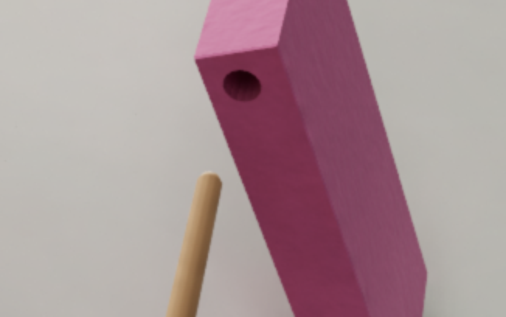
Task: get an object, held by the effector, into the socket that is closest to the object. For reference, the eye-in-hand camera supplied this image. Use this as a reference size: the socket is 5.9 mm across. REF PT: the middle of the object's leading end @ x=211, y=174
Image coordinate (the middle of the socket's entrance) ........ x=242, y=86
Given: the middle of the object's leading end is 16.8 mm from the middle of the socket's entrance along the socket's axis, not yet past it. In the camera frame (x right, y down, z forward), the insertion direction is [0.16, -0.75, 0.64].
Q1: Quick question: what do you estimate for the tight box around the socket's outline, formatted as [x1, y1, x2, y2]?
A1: [223, 70, 261, 101]
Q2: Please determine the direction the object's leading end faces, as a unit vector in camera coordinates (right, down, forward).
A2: [0.16, -0.87, 0.47]
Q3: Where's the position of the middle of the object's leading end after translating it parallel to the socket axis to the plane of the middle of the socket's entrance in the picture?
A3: x=230, y=102
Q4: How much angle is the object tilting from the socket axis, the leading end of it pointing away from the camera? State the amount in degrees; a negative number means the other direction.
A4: -11.9
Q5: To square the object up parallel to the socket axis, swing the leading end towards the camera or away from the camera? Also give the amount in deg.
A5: Away, 11.9 deg
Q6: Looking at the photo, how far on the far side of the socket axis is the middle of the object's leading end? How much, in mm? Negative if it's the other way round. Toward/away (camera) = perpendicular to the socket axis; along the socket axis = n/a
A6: 3.8
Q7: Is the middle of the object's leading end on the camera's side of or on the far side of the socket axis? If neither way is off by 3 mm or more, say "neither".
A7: Far side
